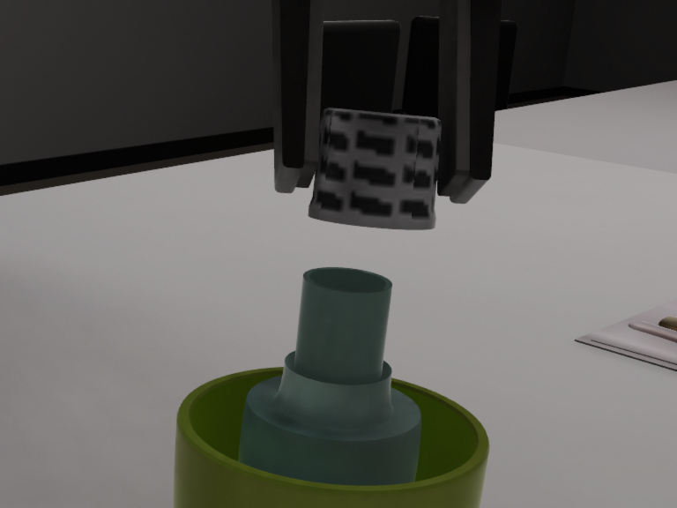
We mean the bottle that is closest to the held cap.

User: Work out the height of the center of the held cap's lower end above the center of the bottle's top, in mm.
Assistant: 15.0 mm
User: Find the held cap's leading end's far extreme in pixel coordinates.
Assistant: (371, 215)
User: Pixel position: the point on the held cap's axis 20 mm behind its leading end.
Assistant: (380, 127)
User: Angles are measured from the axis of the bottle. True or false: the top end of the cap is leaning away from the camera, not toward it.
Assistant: True
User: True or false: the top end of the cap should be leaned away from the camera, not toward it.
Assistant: False
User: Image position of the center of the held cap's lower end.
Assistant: (371, 221)
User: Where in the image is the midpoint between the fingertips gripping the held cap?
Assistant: (379, 181)
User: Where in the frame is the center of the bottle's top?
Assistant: (347, 279)
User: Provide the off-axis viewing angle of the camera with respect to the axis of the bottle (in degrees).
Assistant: 75°
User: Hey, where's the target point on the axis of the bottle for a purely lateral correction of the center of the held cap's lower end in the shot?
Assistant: (354, 213)
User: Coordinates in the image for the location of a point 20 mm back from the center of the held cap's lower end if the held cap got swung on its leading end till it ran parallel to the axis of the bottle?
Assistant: (381, 128)
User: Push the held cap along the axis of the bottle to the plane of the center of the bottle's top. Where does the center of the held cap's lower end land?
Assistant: (364, 288)
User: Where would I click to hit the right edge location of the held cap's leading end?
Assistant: (435, 227)
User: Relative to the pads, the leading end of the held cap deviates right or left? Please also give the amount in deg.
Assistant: Left, 1°
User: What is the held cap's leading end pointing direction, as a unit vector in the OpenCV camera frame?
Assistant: [-0.09, 0.99, 0.13]
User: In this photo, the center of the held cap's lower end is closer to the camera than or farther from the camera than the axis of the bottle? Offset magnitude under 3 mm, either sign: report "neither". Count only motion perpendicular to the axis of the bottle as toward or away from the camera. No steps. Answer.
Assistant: Closer
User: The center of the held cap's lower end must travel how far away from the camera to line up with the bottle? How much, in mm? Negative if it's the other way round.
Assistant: +5.8
